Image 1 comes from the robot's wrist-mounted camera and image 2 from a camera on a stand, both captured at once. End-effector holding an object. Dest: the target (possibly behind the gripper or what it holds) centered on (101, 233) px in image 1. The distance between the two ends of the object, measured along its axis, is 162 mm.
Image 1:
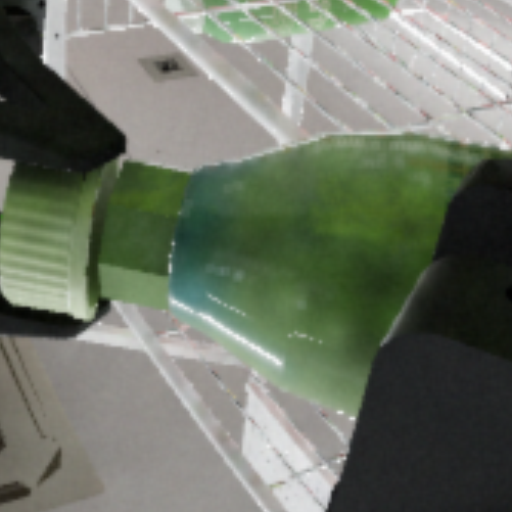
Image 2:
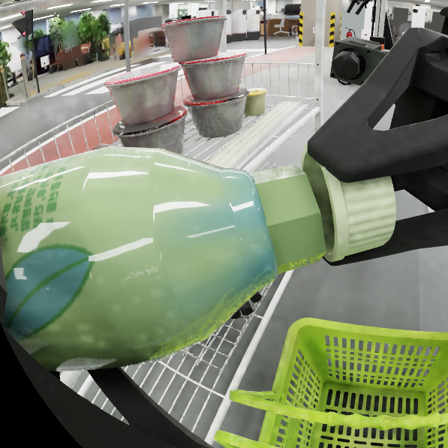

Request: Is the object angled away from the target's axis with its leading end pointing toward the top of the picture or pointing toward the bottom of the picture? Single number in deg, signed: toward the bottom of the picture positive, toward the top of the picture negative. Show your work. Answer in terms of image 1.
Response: Leading end at (118, 226)
50 mm back along its center line: (390, 275)
If it were straight, that would be at (390, 261)
The difference has a component of 13.3 px toward the bottom of the picture
At about 5.49 px/mm, that's 13.3 / 5.49 = 2.4 mm
Its rear end leans asin(2.4 / 50) = 3° that way, so its leading end points toward the top of the picture
Answer: -3

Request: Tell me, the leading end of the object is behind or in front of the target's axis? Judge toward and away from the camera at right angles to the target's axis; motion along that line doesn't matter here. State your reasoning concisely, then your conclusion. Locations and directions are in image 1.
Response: Image 1: leading end at (118, 226), target at (101, 233)
Image 2: leading end at (306, 213), target at (317, 203)
Let g be the gap along the axis, d the offset away from image 1's camera, and s the offset downward in image 1
s ≈ -1.7 mm
In image 1 it looks 2.9 mm out along the axis: 0.99 g + 0.16 d = 2.9
In image 2 it looks 2.1 mm across the axis (down is positive): -0.97 d - 0.26 s = 2.1
Solving: g = 3.2 mm, d = -1.7 mm
Answer: in front

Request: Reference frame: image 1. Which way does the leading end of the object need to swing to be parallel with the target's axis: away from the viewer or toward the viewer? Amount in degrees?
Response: toward, 4°
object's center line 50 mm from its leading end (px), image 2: (128, 255)
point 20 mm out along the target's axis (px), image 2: (243, 217)
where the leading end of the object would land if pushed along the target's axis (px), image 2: (317, 210)
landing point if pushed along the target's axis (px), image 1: (101, 224)
